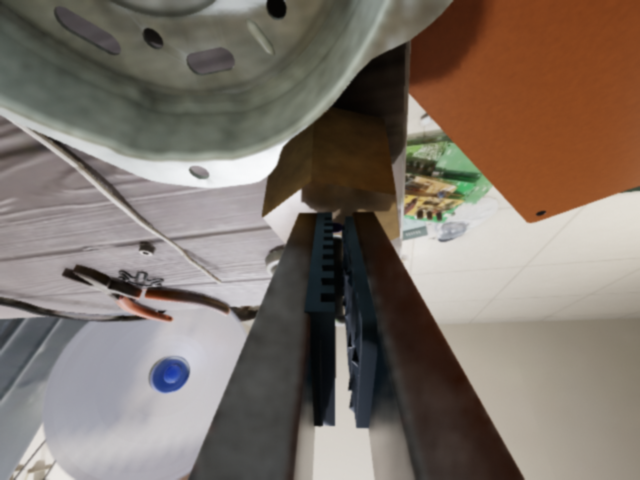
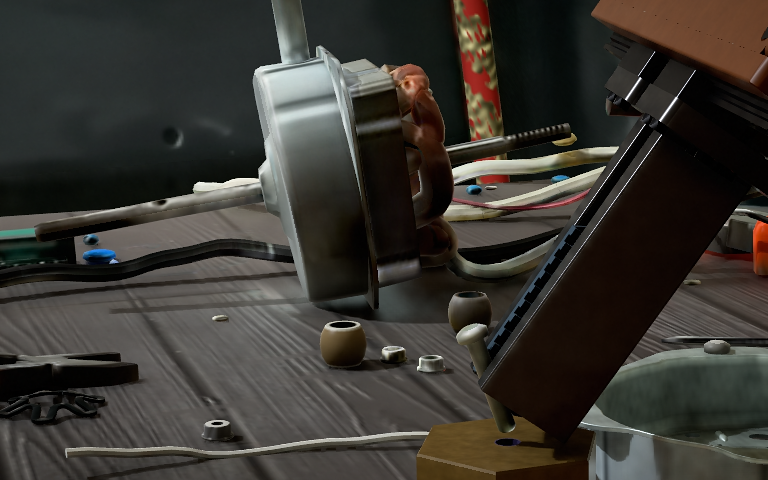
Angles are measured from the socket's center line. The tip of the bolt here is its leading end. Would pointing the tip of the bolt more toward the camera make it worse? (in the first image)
Yes

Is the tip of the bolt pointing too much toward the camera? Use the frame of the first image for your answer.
Yes
